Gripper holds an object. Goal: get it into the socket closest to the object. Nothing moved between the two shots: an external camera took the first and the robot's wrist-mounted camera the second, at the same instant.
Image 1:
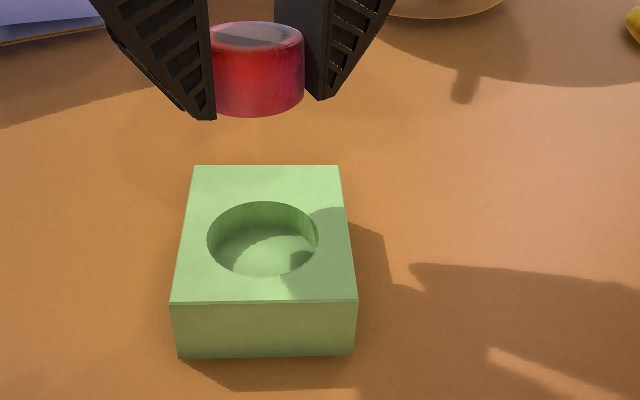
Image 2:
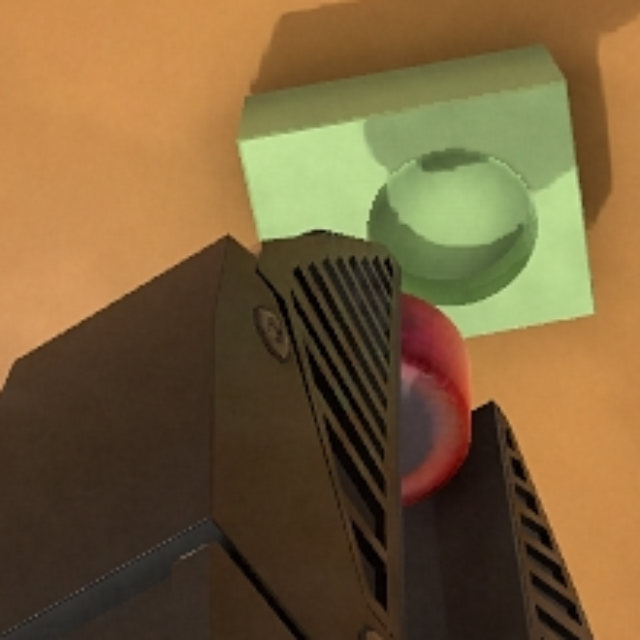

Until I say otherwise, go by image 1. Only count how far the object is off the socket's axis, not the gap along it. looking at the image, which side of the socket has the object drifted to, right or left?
left

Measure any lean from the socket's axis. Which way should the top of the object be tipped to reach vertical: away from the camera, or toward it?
toward

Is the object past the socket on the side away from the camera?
Yes
